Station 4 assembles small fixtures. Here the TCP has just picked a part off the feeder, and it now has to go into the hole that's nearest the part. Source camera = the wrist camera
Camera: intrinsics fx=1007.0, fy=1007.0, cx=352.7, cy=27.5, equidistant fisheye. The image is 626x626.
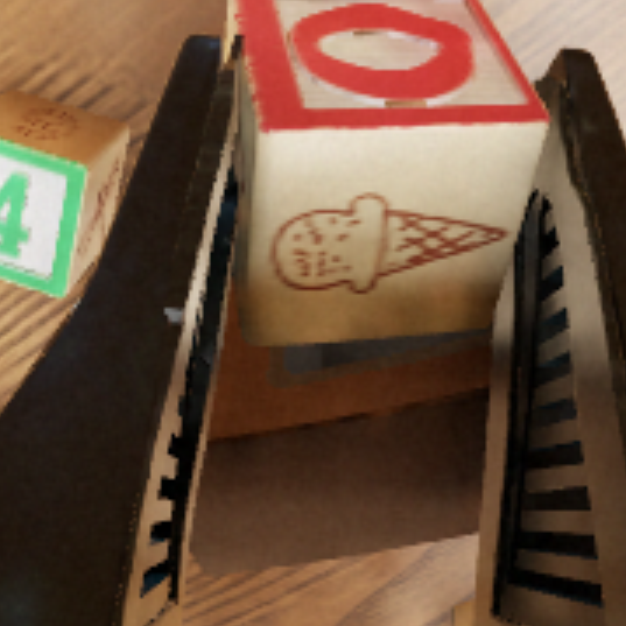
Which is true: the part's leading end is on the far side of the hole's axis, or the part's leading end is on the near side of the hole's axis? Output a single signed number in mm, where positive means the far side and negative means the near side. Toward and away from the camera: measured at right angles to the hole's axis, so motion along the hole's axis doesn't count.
-13.7
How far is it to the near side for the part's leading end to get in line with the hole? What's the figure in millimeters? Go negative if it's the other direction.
-13.7
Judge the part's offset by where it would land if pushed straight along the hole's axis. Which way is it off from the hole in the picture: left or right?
Left
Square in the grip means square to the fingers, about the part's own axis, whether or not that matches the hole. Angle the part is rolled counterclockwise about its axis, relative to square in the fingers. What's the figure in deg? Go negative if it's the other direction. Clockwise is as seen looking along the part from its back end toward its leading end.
+12
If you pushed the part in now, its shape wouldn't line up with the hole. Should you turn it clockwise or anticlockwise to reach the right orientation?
Turn it clockwise.
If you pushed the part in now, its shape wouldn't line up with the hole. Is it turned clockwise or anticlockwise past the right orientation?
It's turned anticlockwise past it.
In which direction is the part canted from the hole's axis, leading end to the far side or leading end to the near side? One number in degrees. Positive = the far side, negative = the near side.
+10
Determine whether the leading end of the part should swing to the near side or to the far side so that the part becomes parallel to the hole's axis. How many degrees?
near side, 10°
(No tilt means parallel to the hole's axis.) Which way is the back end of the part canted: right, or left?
It's canted right.
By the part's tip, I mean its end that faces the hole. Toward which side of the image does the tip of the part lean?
Left
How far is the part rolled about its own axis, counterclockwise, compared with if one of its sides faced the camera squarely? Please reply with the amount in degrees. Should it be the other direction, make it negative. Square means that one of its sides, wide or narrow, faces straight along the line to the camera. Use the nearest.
+18
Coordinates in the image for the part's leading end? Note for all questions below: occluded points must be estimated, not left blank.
(347, 252)
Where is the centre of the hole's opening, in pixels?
(406, 267)
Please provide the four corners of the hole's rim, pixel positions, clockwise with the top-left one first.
(291, 223), (507, 173), (548, 318), (283, 376)
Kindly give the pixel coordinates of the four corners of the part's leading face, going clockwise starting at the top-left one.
(215, 179), (430, 172), (495, 330), (243, 350)
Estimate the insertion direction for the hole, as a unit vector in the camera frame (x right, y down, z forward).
[0.26, 0.88, 0.40]
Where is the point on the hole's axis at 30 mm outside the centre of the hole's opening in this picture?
(352, 88)
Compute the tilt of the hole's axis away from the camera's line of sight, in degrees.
53°
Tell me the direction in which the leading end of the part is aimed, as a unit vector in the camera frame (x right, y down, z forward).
[-0.12, 0.86, 0.50]
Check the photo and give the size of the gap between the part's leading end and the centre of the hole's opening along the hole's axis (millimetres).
15.5 mm
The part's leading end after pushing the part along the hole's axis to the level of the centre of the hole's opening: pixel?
(377, 341)
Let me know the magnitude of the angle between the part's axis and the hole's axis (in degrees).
22°
